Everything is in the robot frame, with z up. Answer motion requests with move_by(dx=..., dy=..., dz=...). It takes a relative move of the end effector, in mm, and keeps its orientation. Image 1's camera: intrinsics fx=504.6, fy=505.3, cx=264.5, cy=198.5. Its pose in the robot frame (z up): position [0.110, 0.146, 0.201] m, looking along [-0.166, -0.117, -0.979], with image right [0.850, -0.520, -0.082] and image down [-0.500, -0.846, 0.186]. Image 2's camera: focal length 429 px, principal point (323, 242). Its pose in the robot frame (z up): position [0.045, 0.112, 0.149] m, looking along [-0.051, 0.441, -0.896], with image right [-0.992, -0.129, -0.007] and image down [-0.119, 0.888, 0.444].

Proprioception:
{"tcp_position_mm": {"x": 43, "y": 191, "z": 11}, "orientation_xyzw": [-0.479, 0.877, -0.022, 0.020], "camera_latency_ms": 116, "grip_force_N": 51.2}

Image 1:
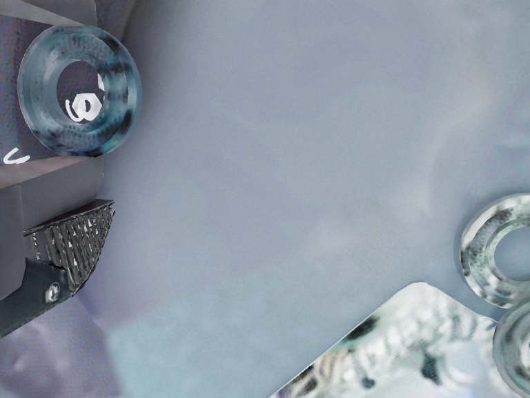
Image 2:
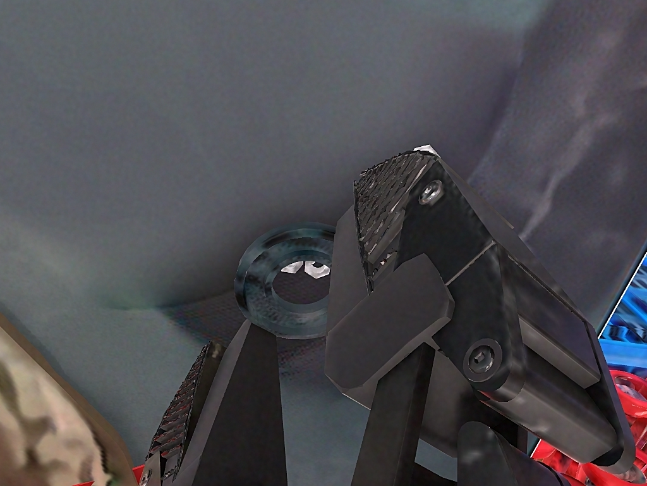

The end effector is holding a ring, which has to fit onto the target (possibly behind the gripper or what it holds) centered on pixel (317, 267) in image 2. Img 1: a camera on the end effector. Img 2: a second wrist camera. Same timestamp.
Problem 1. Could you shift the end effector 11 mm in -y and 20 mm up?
move_by(dx=0, dy=-11, dz=20)

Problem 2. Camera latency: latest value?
116 ms

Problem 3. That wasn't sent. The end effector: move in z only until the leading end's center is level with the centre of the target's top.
move_by(dx=0, dy=0, dz=-5)
